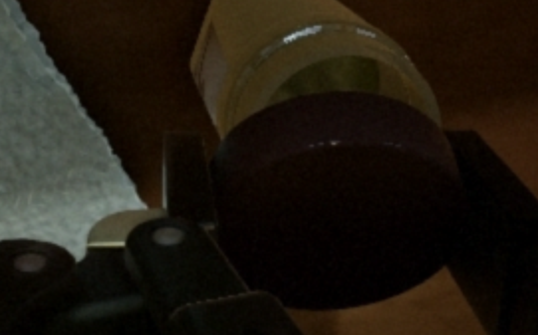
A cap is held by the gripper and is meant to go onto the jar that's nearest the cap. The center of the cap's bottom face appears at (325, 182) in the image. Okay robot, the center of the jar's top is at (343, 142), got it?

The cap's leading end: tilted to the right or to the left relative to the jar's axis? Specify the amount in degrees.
3° right
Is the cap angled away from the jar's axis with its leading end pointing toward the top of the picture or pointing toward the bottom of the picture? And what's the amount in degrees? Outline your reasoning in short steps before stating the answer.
Leading end at (325, 182)
10 mm back along its center line: (334, 226)
If it were straight, that would be at (340, 205)
The difference has a component of 23.1 px toward the bottom of the picture
At about 5.49 px/mm, that's 23.1 / 5.49 = 4.2 mm
Its back end leans asin(4.2 / 10) = 25° that way, so its leading end points toward the top of the picture
Answer: 25° up
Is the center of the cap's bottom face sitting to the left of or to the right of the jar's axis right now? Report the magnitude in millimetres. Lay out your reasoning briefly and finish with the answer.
Leading end at (325, 182), jar at (343, 142)
Gap along the axis ≈ 12.9 mm
Pushed straight on, it lands at (307, 155)
Its miss has a component of 34.8 px to the left
Scale that way ≈ 5.18 px/mm
Offset = 34.8 / 5.18 = 6.7 mm
Answer: 6.7 mm left
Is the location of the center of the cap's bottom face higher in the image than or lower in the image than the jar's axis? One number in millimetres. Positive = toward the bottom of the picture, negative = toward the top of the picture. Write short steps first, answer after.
Leading end at (325, 182), jar at (343, 142)
Gap along the axis ≈ 12.9 mm
Pushed straight on, it lands at (307, 155)
Its miss has a component of 12.3 px toward the bottom of the picture
Scale that way ≈ 4.93 px/mm
Offset = 12.3 / 4.93 = 2.5 mm
Answer: +2.5
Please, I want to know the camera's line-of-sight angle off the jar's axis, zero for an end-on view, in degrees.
26
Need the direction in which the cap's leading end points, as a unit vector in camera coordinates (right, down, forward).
[0.00, -0.66, 0.75]
